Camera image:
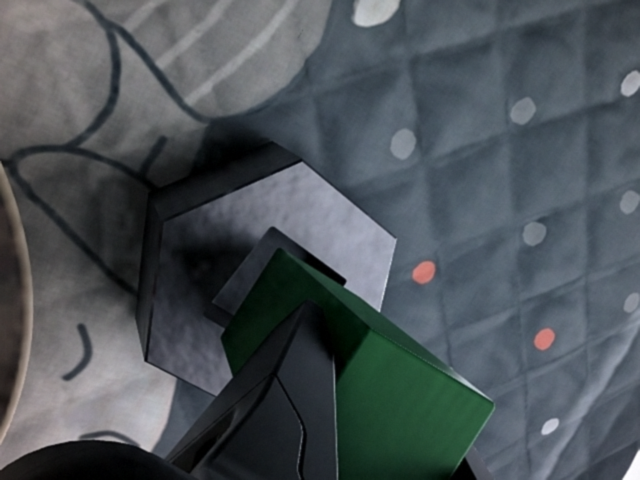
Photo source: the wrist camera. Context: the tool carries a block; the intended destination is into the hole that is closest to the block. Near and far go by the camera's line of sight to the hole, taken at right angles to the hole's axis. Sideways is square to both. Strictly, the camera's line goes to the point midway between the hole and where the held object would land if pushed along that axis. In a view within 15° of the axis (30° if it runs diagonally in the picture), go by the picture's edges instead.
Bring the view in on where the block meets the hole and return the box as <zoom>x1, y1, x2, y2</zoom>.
<zoom>50, 90, 440, 480</zoom>
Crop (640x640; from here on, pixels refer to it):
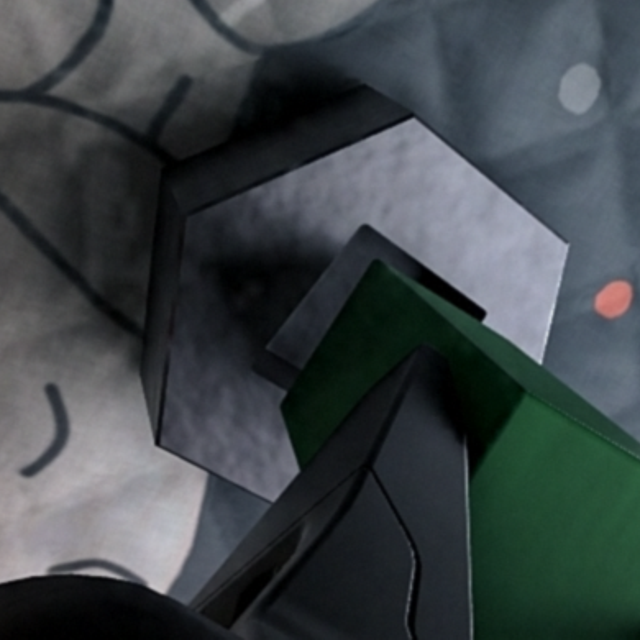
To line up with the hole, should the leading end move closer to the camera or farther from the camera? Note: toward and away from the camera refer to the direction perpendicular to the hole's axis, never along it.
Closer
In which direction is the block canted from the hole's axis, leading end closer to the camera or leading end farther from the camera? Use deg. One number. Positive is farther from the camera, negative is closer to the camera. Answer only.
12
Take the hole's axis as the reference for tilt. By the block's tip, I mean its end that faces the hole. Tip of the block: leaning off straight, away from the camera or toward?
Away
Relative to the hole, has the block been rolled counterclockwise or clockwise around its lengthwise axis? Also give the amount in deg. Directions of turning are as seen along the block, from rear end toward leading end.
Counterclockwise, 4°
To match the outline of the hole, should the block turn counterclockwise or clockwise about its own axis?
Clockwise
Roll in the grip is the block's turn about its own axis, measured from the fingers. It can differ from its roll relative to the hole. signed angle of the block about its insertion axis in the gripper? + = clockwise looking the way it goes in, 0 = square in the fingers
-6°
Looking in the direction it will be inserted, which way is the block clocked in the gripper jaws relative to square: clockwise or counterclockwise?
Counterclockwise
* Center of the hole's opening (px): [374, 339]
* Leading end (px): [397, 372]
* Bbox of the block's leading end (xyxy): [276, 255, 511, 484]
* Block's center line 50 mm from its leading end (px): [494, 502]
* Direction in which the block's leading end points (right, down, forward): [-0.26, -0.17, 0.95]
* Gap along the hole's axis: 6.3 mm
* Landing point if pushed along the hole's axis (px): [384, 356]
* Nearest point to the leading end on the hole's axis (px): [386, 356]
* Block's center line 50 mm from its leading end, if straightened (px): [537, 560]
